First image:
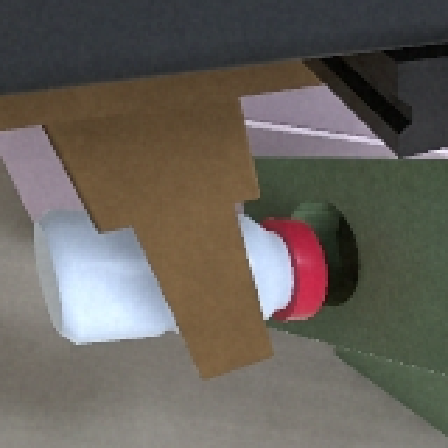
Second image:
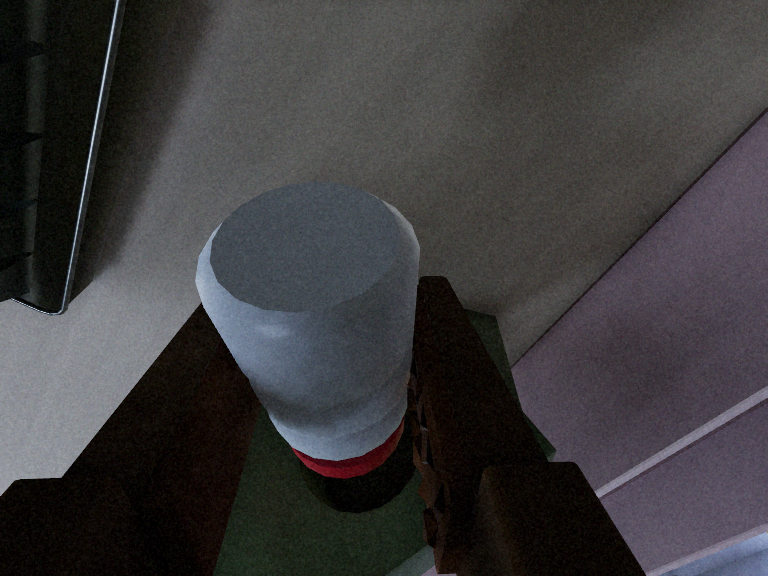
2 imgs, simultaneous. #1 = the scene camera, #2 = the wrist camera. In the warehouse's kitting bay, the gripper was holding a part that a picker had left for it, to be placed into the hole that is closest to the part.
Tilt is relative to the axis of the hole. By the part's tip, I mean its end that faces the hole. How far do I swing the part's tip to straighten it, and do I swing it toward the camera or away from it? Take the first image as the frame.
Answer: 9.9°, away from the camera
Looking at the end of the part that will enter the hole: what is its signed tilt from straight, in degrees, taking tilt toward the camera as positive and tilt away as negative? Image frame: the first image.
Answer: 9.9°
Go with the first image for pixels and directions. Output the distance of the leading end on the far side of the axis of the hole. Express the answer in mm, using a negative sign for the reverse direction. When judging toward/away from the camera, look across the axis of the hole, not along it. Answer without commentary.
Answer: +1.0
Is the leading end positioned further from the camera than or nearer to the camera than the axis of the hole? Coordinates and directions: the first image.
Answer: Further
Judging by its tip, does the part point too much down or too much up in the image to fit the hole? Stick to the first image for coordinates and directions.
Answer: down
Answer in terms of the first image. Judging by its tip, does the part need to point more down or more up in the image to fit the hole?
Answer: up
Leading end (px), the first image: (304,269)
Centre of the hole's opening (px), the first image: (322,254)
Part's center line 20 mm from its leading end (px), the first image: (205,273)
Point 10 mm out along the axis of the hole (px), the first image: (283,259)
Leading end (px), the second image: (346,417)
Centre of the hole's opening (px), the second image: (358,440)
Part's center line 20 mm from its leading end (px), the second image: (334,362)
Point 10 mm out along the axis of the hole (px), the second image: (342,422)
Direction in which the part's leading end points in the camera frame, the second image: [0.02, 0.64, 0.76]
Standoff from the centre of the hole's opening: 4.8 mm
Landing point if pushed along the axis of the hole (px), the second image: (354,426)
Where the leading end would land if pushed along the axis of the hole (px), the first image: (322,266)
